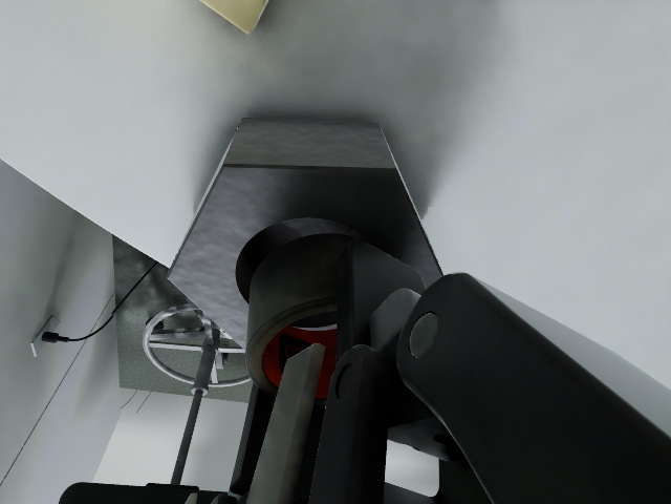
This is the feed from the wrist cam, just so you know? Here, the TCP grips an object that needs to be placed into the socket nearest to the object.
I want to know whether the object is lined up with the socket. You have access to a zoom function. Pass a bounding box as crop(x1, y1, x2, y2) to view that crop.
crop(150, 170, 440, 460)
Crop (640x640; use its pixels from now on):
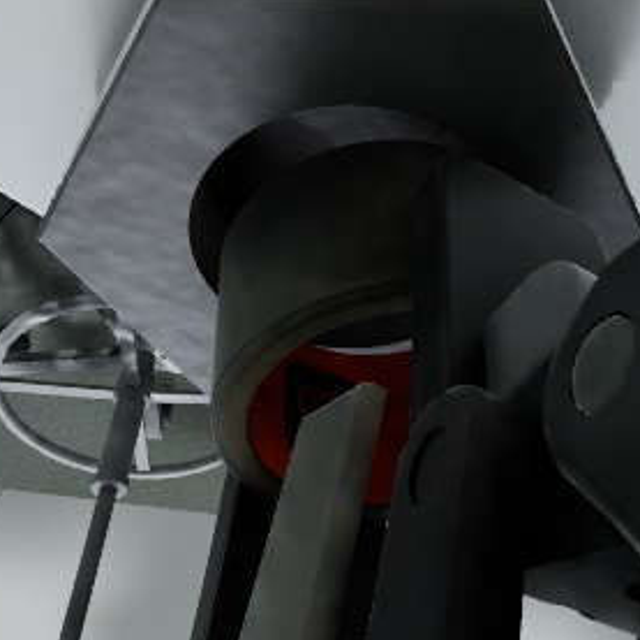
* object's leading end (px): (382, 268)
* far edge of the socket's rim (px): (354, 348)
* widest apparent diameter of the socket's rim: 322 px
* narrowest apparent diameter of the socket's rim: 242 px
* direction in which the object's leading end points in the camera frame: [-0.13, -0.61, 0.78]
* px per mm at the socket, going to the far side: 5.1
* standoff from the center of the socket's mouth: 3 mm
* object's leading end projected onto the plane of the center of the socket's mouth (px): (381, 254)
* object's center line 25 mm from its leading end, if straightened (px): (387, 412)

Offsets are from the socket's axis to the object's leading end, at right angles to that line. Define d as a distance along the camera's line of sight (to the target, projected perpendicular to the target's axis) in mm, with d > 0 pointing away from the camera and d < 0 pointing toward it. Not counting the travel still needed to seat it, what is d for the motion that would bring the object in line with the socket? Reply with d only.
-3

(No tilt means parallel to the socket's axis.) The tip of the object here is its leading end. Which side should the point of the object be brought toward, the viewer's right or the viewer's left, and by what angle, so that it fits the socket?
The viewer's right, 4°

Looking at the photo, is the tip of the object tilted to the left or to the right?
To the left.
